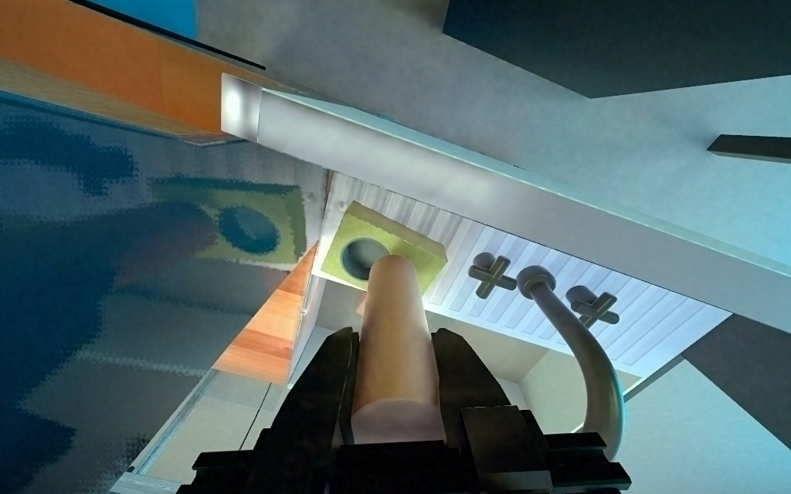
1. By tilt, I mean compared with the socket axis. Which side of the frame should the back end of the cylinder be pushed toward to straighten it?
Left

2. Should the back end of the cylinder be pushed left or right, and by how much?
Left, 4°

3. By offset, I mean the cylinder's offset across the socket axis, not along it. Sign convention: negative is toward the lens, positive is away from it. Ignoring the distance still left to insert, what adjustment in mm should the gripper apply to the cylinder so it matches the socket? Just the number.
4.5

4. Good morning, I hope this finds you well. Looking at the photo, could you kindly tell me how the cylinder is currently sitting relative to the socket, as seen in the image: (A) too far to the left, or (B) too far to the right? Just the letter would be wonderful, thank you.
B

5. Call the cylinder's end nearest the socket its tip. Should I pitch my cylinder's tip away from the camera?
No.

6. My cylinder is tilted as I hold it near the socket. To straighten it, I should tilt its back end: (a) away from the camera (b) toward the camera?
a

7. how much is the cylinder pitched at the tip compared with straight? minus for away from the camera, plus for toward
-5°
